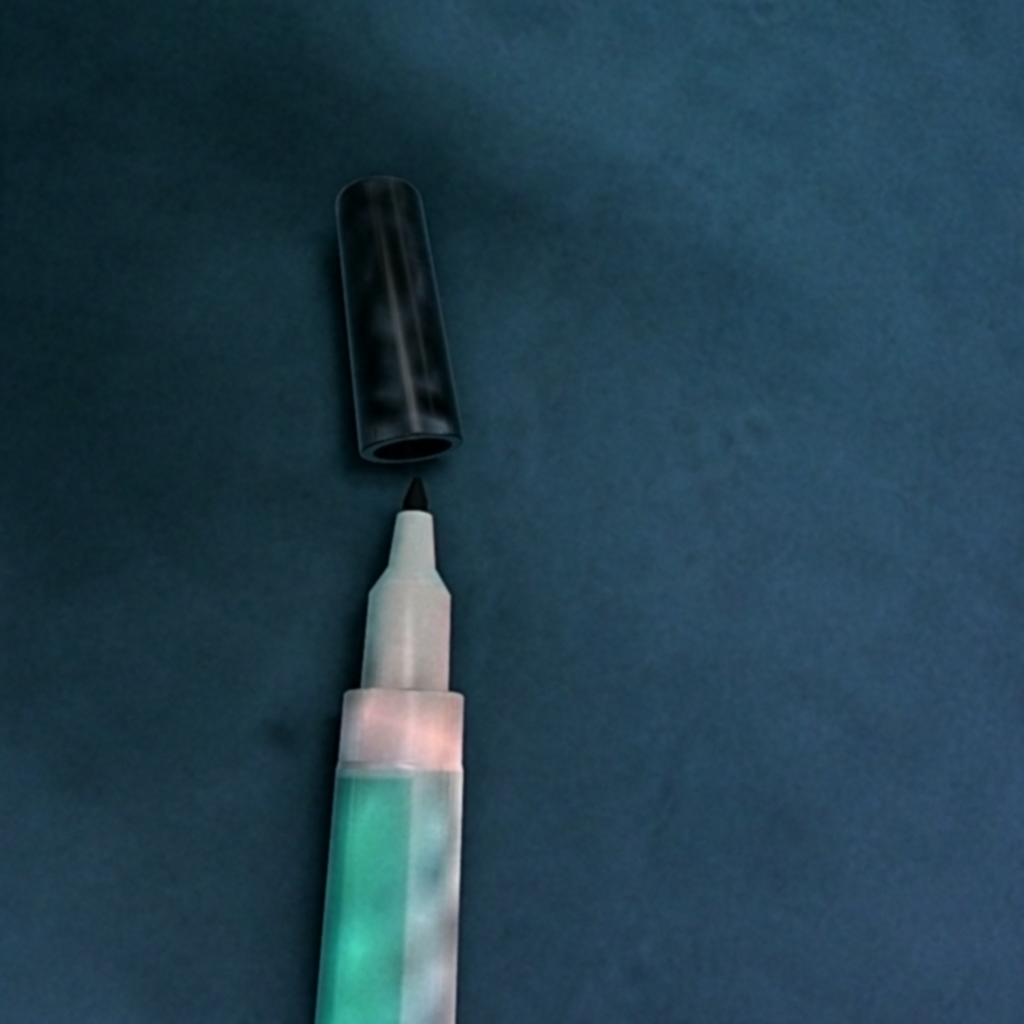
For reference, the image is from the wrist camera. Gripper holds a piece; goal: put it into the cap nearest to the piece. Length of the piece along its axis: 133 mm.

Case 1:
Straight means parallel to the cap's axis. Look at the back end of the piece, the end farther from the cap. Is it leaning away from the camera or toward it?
Toward it

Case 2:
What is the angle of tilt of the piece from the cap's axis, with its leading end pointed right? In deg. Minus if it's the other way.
10

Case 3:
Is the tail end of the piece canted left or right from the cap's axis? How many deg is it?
Left, 10°

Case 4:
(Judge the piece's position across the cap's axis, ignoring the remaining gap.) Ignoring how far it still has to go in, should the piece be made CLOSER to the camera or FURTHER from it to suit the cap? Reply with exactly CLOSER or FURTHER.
FURTHER

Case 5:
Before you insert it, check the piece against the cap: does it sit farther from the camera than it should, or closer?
Closer

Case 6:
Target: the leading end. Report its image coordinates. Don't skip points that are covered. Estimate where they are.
(416, 479)

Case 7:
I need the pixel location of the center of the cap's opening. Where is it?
(412, 449)

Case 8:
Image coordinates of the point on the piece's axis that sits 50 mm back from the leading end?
(396, 834)

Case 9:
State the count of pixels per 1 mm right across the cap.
6.4

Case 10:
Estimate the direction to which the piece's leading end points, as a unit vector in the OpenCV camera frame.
[0.01, -0.94, 0.33]

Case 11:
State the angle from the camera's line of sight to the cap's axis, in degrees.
76°

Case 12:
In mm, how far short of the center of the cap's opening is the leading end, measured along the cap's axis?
5 mm

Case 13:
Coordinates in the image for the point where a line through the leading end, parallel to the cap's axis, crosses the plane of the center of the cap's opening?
(412, 445)
